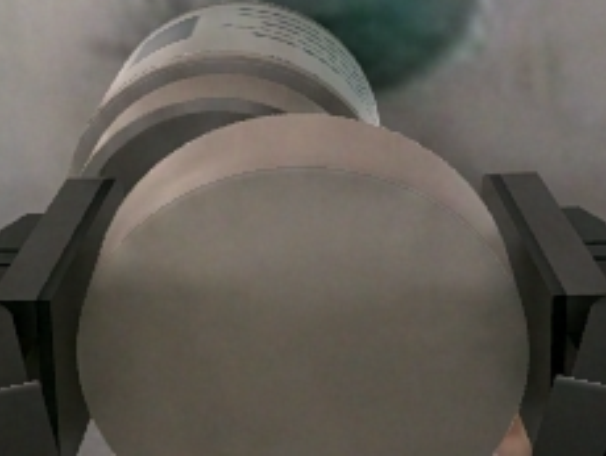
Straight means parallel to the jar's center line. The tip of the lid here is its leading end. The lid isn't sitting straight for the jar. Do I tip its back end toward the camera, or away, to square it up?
Toward
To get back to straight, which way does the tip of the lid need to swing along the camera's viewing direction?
Away from the camera
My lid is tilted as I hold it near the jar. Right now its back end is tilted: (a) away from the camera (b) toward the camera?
a
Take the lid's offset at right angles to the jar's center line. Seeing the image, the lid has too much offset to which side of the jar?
The right
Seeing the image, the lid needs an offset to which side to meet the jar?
The left
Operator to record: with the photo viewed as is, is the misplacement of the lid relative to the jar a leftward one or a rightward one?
Rightward
